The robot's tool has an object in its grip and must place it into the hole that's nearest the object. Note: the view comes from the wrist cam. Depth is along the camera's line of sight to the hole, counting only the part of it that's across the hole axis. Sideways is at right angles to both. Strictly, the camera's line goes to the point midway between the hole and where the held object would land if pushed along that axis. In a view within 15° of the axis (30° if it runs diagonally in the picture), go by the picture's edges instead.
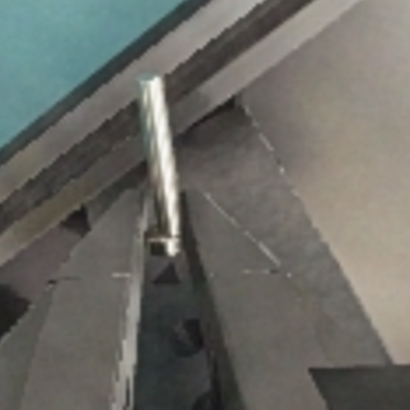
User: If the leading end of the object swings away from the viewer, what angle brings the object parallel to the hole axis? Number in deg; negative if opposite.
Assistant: 15

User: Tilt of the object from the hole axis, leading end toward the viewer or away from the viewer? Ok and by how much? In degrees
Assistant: 15 degrees toward

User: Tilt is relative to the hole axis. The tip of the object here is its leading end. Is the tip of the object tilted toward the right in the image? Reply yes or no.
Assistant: no

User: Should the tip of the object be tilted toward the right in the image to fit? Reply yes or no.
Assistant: yes
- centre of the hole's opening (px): (188, 338)
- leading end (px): (166, 247)
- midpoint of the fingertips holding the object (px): (164, 209)
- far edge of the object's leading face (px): (159, 239)
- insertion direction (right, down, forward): [0.37, 0.76, 0.54]
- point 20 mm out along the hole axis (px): (144, 264)
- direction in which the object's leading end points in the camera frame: [0.14, 0.96, 0.25]
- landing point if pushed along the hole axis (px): (212, 328)
